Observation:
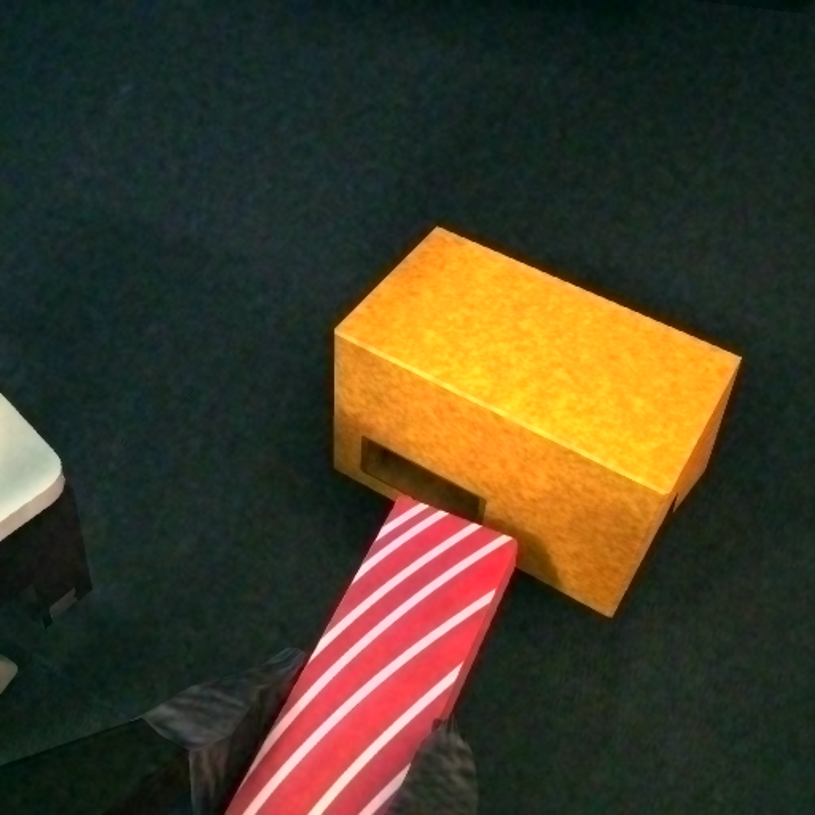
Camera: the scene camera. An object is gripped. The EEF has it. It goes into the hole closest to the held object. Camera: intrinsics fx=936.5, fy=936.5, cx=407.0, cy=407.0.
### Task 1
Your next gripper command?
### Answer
Tilt the object's back end 8° to the left, pivoting on its leading end. Twist it 4° clockwise, as seen from its back end. Shift the object 11.3 mm to the left and 6.2 mm further from the camera. Then slide it straight in.
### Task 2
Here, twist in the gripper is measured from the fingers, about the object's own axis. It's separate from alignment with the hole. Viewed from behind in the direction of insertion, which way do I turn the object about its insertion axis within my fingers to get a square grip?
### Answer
Anticlockwise
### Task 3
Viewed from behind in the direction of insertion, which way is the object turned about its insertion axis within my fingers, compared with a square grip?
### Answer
Clockwise
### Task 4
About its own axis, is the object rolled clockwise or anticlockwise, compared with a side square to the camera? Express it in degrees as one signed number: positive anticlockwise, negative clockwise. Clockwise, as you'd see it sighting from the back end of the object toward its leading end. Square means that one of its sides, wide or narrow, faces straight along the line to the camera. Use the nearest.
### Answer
13
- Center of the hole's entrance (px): (420, 484)
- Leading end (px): (458, 528)
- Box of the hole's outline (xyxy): [366, 439, 480, 529]
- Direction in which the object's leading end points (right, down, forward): [0.41, -0.70, 0.58]
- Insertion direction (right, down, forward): [0.52, -0.62, 0.59]
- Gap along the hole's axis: 6.8 mm
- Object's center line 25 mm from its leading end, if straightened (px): (390, 624)
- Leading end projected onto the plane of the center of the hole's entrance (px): (475, 504)
